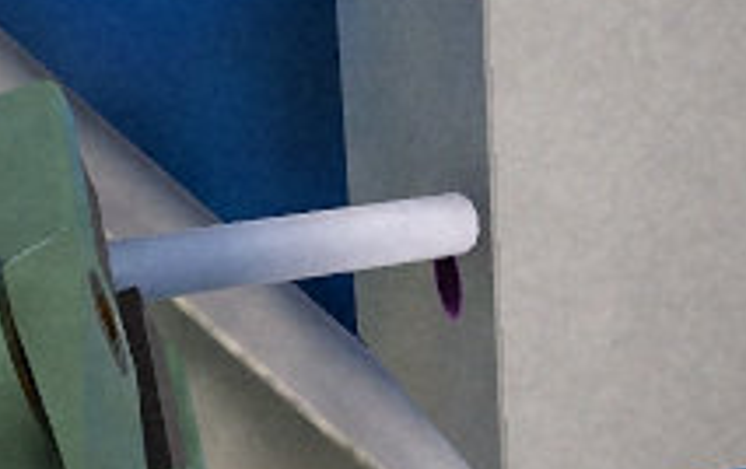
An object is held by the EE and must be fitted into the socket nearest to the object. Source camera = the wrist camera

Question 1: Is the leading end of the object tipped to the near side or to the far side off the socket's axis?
Far side
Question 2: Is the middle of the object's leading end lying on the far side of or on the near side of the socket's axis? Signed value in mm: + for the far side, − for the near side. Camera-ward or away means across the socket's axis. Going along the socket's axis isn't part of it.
-12.9
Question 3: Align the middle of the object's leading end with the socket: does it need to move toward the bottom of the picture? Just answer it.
Yes
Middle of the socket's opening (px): [447, 278]
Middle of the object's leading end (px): [467, 222]
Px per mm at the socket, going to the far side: 2.8
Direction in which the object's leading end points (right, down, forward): [0.92, -0.12, 0.36]
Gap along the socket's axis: 1.0 mm
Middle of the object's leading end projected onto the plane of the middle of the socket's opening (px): [477, 220]
